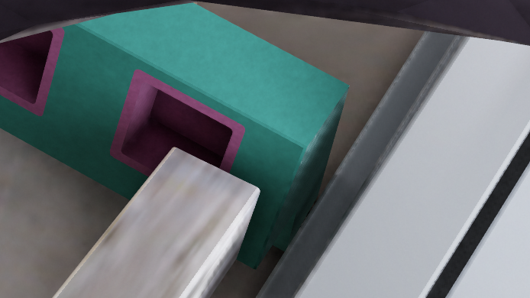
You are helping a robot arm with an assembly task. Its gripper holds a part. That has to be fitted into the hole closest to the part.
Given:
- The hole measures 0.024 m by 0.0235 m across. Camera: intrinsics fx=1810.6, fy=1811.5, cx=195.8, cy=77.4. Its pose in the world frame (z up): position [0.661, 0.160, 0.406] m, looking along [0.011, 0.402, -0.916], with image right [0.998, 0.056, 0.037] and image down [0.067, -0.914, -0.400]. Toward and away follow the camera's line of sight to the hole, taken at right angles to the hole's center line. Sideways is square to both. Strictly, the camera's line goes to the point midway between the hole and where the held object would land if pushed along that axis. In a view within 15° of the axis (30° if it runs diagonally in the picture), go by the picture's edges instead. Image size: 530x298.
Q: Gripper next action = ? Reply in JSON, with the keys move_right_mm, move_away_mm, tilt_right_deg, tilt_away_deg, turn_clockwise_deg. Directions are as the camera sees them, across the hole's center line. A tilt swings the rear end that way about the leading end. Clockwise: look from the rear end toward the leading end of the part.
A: {"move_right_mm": -13.8, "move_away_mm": -0.8, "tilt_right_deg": 0, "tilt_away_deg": 5, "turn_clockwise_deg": 3}
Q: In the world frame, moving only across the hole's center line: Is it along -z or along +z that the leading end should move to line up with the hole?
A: +z
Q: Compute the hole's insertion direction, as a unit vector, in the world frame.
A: [0.41, 0.81, -0.43]
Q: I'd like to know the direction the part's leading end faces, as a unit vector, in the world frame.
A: [0.38, 0.78, -0.50]
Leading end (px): (204, 204)
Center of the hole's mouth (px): (175, 141)
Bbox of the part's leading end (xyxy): [149, 145, 261, 261]
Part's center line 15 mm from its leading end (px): (177, 241)
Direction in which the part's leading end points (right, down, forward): [0.40, -0.48, 0.78]
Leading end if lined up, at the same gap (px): (156, 165)
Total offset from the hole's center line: 1.38 cm
